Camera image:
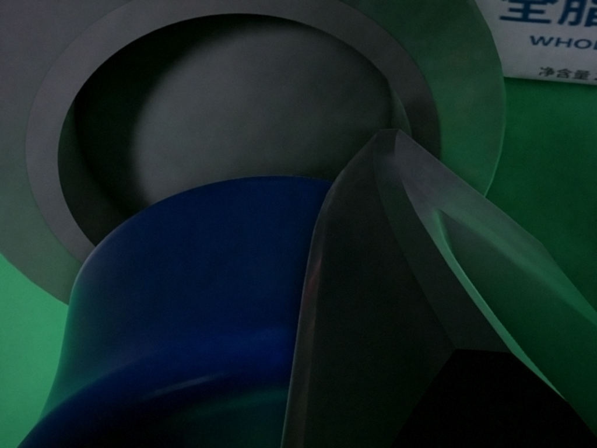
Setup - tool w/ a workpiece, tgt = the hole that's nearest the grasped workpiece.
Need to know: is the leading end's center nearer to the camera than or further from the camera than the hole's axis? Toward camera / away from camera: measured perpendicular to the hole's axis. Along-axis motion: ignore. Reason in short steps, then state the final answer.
Leading end at (259, 313), hole at (242, 185)
Gap along the axis ≈ 14.6 mm
Pushed straight in, it lands at (251, 232)
Its miss has a component of 47.2 px further from the camera
Scale that way ≈ 5.64 px/mm
Offset = 47.2 / 5.64 = 8.4 mm
Final answer: Further
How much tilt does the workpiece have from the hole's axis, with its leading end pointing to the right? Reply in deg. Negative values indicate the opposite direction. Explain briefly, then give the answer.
Leading end at (259, 313)
10 mm back along its center line: (269, 386)
If it were straight, that would be at (265, 386)
The difference has a component of 3.8 px to the right
At about 9.28 px/mm, that's 3.8 / 9.28 = 0.4 mm
Its back end leans asin(0.4 / 10) = 2° that way, so its leading end points to the left
Final answer: -2
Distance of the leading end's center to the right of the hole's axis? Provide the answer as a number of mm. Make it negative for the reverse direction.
0.7
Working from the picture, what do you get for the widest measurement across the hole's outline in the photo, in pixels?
355
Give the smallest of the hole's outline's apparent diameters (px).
284
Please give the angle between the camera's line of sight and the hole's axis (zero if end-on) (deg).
38
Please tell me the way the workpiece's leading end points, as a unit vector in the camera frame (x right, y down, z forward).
[-0.16, -0.67, 0.72]
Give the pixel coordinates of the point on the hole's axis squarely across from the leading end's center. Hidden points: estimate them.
(249, 266)
